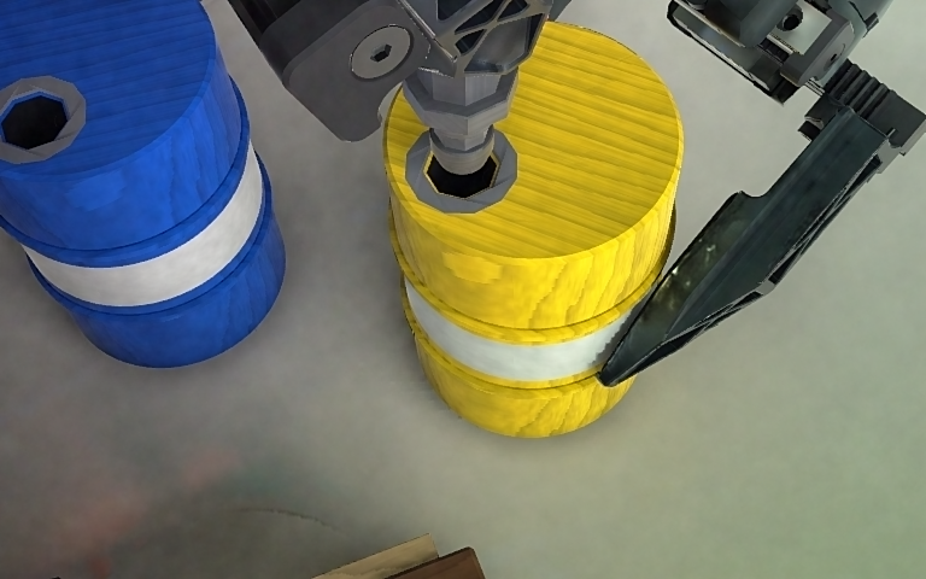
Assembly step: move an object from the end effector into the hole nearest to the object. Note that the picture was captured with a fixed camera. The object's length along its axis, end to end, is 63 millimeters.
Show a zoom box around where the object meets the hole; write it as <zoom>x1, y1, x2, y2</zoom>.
<zoom>360, 60, 570, 270</zoom>
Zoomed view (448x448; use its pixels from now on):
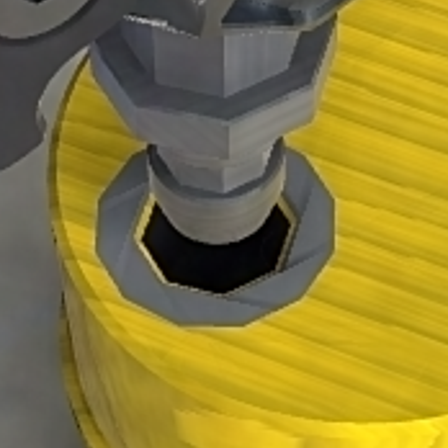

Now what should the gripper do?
Move the object 1.8 mm farther from the camera. Then guide it straight in.
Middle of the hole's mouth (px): (215, 226)
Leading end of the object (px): (217, 202)
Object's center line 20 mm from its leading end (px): (214, 57)
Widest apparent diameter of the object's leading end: 116 px
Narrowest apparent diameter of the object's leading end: 93 px
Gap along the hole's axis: 6.3 mm
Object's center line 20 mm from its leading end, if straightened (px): (206, 61)
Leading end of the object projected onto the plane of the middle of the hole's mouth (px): (220, 241)
